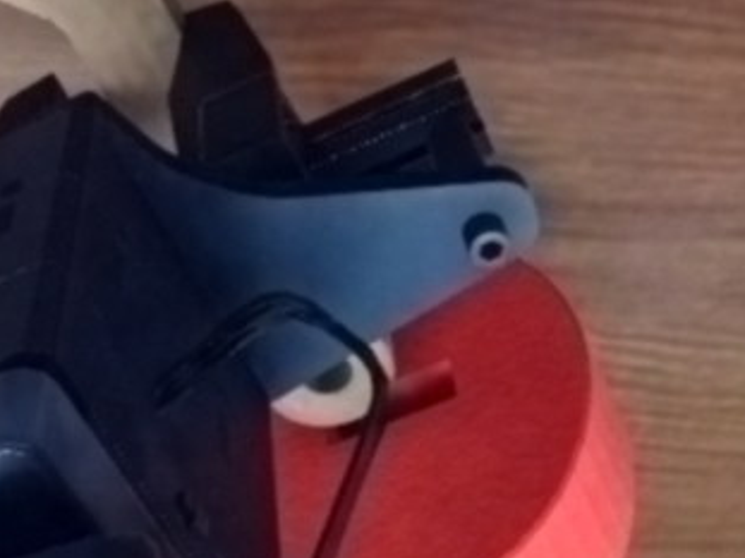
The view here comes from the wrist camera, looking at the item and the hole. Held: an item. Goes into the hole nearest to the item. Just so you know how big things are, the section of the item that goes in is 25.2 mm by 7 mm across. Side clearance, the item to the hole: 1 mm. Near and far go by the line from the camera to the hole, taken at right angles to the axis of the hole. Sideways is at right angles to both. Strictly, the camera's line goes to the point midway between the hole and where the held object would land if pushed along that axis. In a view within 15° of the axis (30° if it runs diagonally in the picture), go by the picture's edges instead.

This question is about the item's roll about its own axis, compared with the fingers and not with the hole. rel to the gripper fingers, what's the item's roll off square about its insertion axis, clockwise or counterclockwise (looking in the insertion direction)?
clockwise
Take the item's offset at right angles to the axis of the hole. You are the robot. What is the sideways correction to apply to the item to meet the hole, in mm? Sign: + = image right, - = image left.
+6.2 mm
